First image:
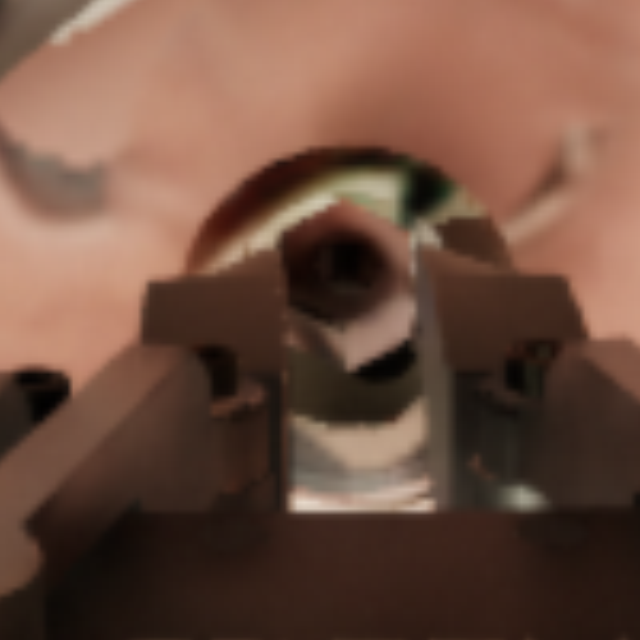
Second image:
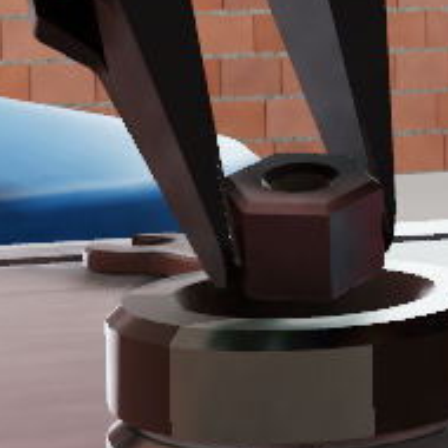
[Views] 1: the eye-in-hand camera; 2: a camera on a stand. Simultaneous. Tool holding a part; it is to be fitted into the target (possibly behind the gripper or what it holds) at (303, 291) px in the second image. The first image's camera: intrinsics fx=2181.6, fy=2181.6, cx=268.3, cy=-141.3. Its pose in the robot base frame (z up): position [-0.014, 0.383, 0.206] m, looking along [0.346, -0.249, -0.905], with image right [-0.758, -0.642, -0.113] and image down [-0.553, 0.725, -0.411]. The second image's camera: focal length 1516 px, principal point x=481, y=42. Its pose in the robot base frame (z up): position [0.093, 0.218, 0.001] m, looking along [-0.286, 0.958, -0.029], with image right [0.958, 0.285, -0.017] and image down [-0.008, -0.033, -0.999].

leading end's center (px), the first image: x=344, y=307
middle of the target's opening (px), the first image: x=346, y=311
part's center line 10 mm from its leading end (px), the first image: x=345, y=261
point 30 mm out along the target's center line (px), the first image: x=320, y=240
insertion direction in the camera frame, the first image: [0.11, 0.41, 0.90]
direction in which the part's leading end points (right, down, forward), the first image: [0.01, 0.63, 0.77]
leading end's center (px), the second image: x=304, y=271
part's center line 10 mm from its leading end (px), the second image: x=300, y=177
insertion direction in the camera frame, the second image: [0.02, 1.00, 0.03]
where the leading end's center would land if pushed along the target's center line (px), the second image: x=304, y=291
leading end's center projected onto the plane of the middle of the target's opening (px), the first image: x=345, y=311
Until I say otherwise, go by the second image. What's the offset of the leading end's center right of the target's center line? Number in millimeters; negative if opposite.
0
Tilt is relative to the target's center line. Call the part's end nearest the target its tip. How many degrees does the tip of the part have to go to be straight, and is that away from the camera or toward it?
16.0°, toward the camera
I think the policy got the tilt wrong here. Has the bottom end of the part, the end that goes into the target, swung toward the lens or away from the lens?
away
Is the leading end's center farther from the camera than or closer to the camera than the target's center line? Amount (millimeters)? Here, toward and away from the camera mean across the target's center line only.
0 mm
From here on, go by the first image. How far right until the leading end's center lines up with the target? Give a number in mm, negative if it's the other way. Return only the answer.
0
